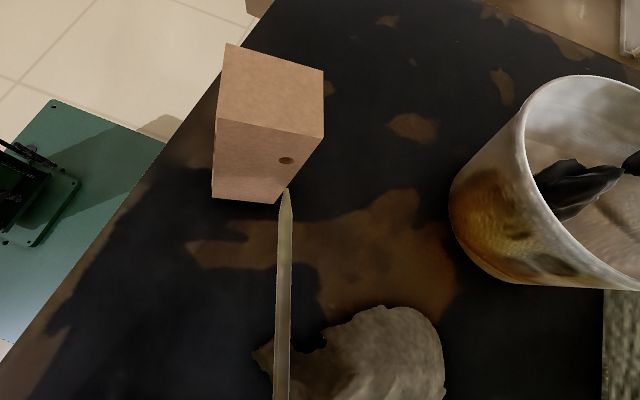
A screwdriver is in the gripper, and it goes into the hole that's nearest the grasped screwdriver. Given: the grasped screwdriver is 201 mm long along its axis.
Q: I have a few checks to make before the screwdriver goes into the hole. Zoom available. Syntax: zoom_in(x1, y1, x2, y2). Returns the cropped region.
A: zoom_in(240, 130, 360, 250)
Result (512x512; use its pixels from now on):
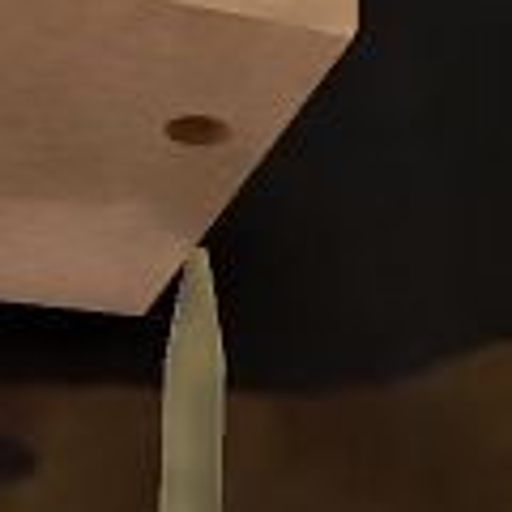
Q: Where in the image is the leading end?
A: (197, 250)
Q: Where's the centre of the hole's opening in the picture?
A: (199, 131)
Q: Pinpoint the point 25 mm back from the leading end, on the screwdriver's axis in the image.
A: (193, 484)
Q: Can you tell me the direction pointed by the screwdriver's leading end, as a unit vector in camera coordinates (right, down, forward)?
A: [-0.02, -0.96, 0.28]
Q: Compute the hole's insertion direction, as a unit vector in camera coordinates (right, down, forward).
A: [0.00, -0.95, 0.32]
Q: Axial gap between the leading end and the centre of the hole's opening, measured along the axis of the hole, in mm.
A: 11.8 mm
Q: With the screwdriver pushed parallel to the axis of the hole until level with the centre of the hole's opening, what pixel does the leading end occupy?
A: (201, 150)
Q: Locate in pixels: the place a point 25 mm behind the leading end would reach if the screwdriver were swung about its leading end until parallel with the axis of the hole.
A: (188, 483)
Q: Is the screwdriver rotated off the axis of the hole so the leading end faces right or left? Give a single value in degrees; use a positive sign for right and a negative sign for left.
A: -1.1
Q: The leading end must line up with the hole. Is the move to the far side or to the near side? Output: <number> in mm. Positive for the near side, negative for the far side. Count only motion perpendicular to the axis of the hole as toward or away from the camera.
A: +4.6
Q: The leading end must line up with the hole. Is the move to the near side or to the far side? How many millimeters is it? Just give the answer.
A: Near side, 4.6 mm
